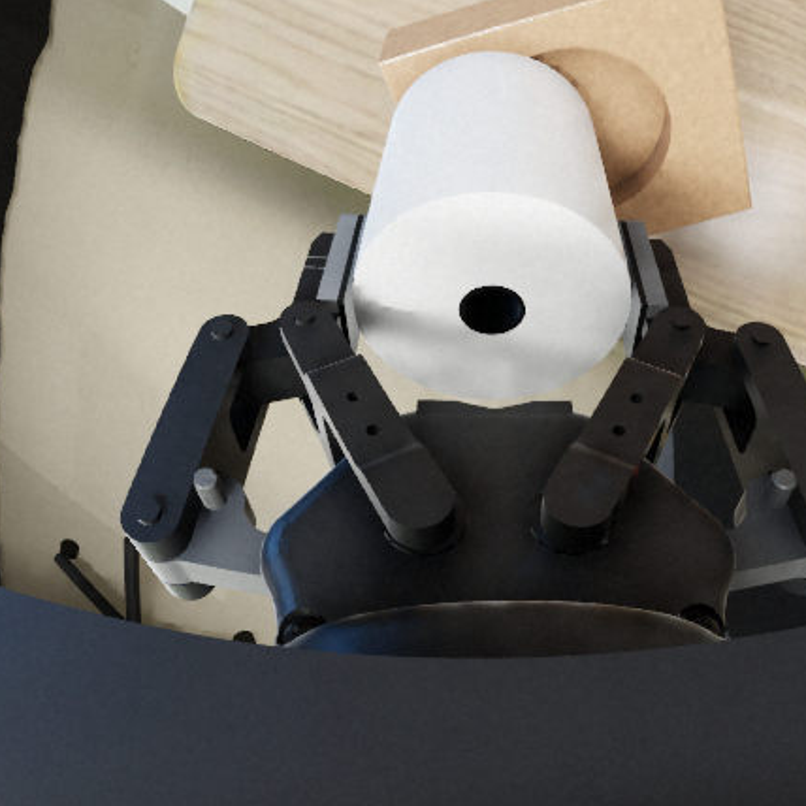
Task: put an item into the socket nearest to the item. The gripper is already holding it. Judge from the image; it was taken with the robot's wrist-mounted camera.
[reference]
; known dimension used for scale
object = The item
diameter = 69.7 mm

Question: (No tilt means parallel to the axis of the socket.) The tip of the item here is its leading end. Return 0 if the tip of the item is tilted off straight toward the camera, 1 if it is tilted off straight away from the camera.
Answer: 1
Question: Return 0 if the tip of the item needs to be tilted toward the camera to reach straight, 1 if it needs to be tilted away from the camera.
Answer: 0
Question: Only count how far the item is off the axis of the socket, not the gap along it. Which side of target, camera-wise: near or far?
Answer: Near.
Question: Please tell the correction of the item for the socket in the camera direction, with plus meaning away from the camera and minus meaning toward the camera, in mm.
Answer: +3 mm
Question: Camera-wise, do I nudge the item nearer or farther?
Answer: farther
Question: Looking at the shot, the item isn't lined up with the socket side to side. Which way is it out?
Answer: Left
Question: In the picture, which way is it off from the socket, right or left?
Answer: left
